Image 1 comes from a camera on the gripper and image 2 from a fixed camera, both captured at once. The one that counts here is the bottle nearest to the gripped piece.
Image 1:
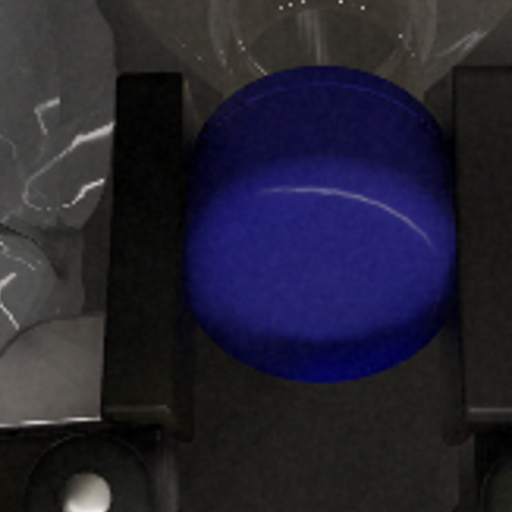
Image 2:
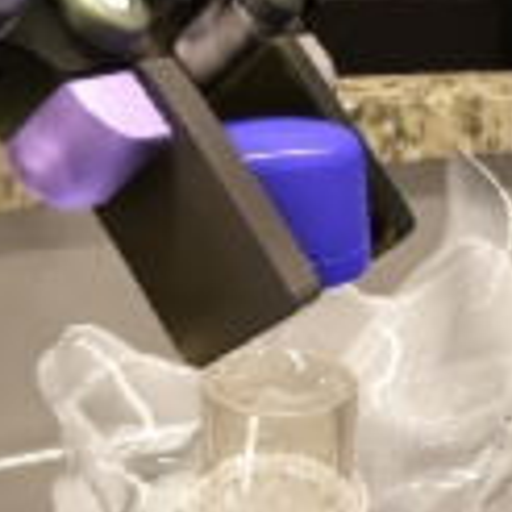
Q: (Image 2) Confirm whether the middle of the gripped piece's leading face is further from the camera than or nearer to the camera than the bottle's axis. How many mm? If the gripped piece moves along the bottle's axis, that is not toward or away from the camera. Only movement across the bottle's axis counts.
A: 1.4 mm further
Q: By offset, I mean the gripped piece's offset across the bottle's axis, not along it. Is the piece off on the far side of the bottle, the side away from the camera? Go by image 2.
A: Yes
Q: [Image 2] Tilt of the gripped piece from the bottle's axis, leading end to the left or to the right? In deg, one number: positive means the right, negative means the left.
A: 2
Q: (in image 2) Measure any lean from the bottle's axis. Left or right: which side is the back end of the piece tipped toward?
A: Left
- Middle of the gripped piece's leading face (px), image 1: (320, 181)
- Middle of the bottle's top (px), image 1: (323, 90)
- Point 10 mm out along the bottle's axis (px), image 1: (323, 128)
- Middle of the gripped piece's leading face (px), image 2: (269, 263)
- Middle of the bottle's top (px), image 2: (279, 379)
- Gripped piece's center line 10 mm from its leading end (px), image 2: (266, 197)
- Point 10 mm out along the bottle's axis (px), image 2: (280, 319)
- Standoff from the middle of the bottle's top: 18.3 mm
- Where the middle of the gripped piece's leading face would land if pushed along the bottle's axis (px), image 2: (268, 375)
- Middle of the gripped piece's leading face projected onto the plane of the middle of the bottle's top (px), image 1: (320, 105)
